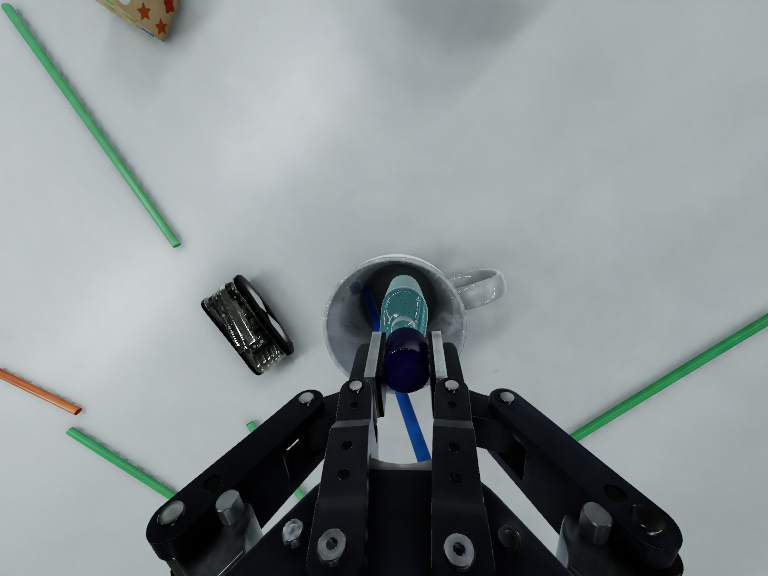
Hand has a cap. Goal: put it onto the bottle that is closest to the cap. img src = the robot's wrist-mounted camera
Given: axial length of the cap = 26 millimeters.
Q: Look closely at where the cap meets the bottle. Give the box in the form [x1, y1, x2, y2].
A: [340, 290, 450, 400]
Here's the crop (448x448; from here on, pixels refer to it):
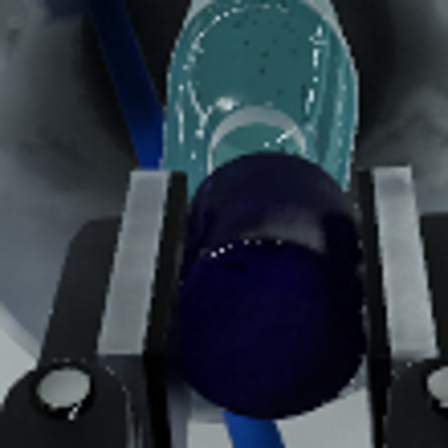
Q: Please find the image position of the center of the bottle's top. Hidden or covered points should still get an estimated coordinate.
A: (260, 154)
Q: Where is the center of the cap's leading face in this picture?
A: (270, 229)
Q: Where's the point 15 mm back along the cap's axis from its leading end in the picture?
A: (267, 284)
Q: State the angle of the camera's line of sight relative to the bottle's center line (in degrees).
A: 16
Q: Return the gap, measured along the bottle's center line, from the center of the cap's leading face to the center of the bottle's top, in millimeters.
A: 34.2
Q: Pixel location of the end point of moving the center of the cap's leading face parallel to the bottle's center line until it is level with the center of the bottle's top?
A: (270, 157)
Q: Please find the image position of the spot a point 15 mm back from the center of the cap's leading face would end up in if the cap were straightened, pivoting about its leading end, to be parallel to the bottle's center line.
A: (269, 270)
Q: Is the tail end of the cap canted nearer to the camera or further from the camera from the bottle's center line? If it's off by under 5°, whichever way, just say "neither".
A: Further
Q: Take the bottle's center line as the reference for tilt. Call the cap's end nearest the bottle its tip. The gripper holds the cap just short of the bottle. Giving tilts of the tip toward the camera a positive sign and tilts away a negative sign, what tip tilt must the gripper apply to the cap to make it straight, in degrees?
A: -7°
